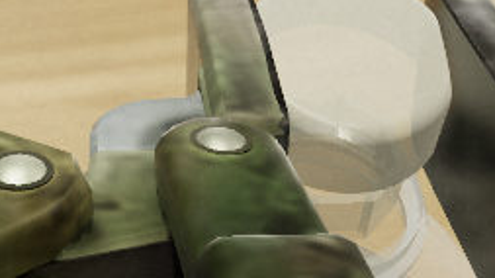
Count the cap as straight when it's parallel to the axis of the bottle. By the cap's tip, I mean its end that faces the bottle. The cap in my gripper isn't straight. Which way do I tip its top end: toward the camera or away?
Away from the camera.
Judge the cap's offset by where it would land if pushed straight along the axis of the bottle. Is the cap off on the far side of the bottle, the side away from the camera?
No
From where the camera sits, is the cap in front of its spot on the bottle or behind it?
in front
